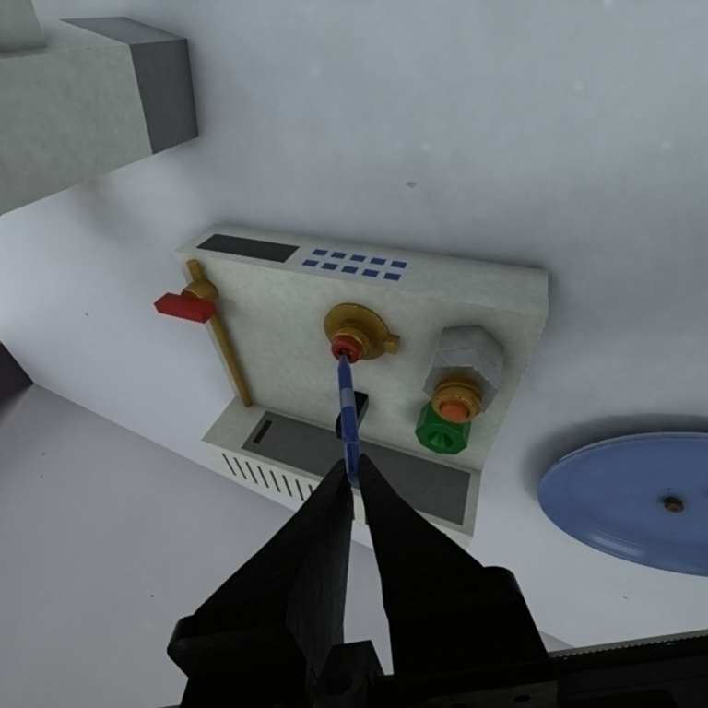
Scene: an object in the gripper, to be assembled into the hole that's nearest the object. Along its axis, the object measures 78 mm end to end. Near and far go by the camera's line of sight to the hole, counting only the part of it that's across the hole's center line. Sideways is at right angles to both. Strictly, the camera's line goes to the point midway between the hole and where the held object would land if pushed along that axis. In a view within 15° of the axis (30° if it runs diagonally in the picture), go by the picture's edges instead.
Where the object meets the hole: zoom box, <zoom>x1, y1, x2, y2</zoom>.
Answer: <zoom>290, 320, 390, 420</zoom>
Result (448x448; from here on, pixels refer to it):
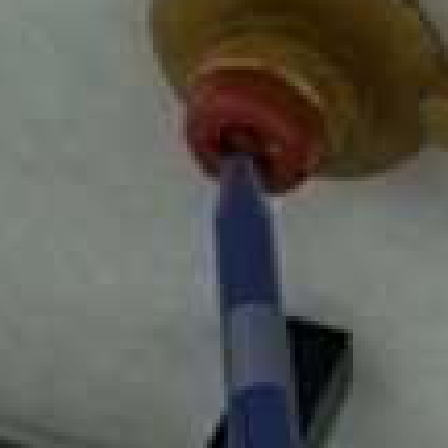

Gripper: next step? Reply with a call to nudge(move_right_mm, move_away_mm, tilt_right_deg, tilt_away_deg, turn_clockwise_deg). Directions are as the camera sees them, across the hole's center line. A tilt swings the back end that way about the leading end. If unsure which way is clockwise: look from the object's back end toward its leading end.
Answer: nudge(-0.1, 0.4, -23, 12, 0)

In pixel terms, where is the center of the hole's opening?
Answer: (241, 153)

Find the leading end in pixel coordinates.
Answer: (237, 162)

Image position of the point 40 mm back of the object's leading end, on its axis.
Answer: (260, 402)

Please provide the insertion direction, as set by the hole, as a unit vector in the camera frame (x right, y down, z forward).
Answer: [0.36, -0.66, 0.66]

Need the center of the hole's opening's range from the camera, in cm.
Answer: 21.0 cm

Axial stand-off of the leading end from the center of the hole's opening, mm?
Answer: 2.0 mm

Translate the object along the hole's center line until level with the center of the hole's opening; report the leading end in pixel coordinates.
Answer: (243, 152)

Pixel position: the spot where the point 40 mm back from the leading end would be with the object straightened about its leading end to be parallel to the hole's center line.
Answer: (105, 393)
